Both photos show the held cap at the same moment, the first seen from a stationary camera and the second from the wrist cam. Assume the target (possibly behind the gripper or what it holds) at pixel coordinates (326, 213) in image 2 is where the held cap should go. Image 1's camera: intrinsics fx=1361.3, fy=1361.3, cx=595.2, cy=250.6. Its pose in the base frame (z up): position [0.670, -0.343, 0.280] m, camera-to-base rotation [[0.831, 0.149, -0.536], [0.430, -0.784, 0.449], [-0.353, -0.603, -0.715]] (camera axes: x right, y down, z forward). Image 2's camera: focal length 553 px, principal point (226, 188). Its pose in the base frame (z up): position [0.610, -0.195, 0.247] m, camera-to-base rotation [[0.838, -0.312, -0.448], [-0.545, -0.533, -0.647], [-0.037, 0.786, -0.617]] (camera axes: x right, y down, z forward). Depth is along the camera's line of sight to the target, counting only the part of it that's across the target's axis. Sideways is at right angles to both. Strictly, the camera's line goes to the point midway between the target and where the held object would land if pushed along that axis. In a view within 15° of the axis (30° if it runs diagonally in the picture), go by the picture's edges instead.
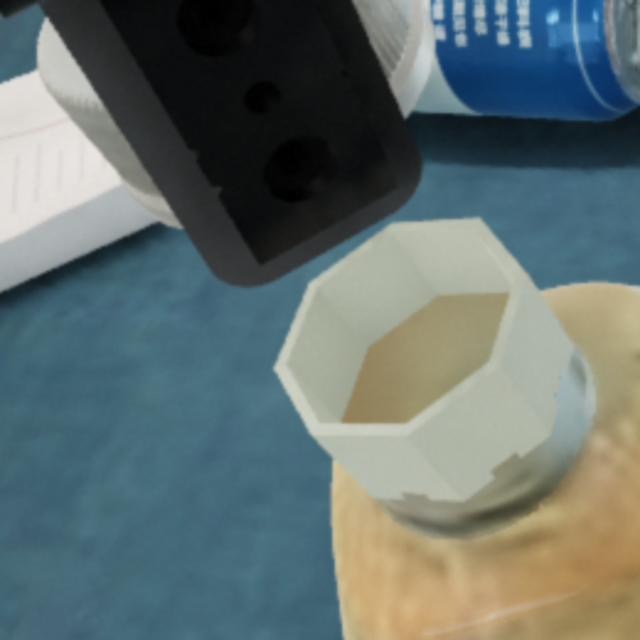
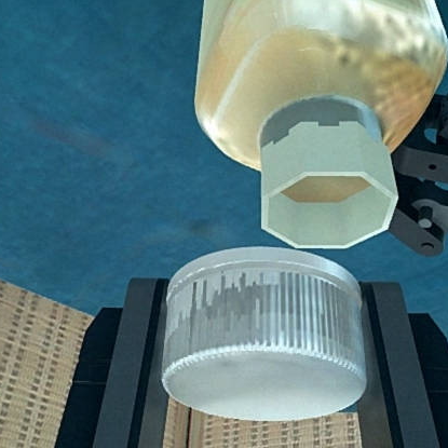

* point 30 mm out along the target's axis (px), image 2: (337, 342)
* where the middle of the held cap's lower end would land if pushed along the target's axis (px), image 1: (381, 231)
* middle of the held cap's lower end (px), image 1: (280, 98)
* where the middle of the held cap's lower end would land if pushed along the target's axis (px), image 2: (262, 201)
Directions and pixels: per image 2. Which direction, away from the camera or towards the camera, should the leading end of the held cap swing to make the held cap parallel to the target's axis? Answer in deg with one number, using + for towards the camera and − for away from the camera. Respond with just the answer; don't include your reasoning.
0.7
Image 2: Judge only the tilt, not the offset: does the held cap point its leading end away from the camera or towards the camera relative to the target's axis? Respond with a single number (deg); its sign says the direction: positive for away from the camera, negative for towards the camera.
0.7
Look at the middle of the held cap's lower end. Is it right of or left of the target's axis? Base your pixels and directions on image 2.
left
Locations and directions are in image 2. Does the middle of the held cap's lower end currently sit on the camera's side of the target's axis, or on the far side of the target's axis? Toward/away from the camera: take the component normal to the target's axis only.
camera's side
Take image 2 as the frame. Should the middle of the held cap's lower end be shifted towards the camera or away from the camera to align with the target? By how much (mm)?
5.7 mm away
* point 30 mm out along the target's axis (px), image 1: (254, 144)
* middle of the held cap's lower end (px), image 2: (262, 298)
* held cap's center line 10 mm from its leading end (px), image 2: (262, 347)
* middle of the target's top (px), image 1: (397, 321)
